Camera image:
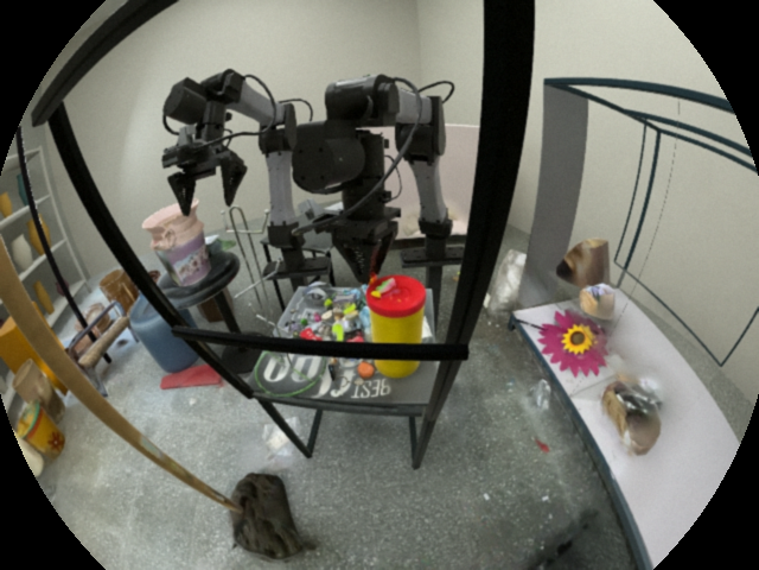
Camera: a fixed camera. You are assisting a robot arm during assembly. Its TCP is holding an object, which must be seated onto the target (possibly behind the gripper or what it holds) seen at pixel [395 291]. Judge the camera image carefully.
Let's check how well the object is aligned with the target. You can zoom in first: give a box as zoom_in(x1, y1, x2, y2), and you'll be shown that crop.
zoom_in(260, 170, 470, 380)
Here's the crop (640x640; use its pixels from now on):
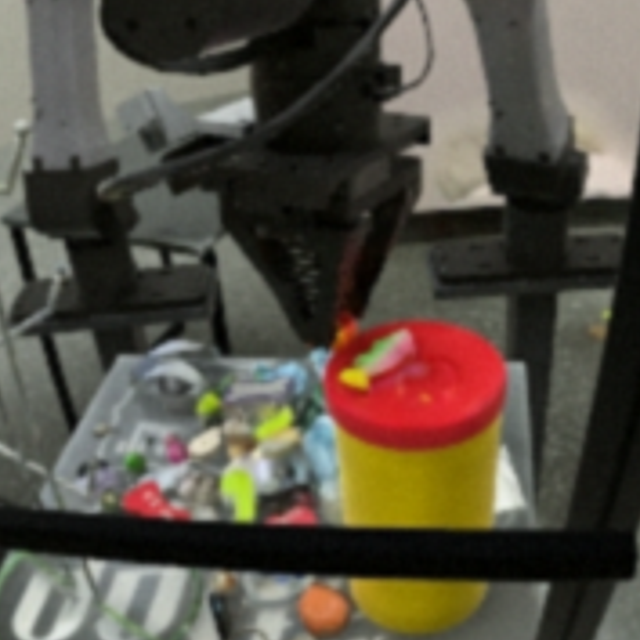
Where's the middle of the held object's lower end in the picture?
(331, 333)
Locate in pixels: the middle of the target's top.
(415, 369)
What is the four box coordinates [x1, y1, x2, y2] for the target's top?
[324, 320, 506, 428]
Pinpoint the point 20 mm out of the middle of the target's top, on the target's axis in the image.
(414, 334)
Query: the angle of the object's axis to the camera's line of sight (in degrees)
57 deg
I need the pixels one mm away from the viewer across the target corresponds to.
1.2
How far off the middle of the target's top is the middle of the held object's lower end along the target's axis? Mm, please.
4 mm
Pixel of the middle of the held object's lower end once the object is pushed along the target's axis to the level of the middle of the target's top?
(332, 340)
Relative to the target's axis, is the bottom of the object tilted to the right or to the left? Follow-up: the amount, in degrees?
0 deg
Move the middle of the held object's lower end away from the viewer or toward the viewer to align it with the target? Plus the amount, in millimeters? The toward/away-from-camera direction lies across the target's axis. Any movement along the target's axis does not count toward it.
Unclear from this view: somewhere between 36 mm toward and 24 mm toward. I'd look again from closer, or from another side.
